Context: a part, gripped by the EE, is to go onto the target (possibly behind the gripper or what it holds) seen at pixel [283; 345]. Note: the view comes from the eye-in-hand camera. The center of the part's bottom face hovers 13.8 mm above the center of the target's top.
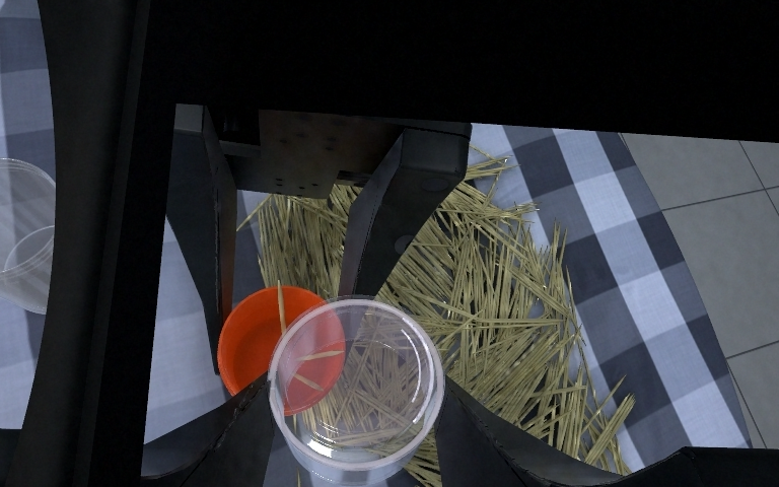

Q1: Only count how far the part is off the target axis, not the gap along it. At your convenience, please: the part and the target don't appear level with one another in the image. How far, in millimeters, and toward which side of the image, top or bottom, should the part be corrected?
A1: Toward the top, 20.9 mm

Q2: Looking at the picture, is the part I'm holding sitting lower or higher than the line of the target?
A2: lower

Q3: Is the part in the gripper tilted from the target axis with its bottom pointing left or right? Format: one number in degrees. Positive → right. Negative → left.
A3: 8

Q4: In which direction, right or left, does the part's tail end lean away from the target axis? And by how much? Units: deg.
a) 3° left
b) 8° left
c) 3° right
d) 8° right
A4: b

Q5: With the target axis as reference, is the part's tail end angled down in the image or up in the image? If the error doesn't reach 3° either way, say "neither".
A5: Up

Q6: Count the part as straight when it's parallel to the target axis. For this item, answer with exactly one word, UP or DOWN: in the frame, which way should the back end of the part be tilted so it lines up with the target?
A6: DOWN

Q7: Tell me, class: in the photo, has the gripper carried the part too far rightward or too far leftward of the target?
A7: It has carried it too far rightward.

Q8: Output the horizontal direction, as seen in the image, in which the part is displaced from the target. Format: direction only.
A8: right

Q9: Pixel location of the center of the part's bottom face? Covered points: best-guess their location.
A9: (355, 406)

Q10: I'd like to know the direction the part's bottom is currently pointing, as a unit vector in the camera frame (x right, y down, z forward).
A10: [-0.07, 0.57, 0.82]

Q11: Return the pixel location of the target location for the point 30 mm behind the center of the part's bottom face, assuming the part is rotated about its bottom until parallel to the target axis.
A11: (372, 400)

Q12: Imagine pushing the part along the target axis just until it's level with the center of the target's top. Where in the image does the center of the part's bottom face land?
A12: (349, 408)
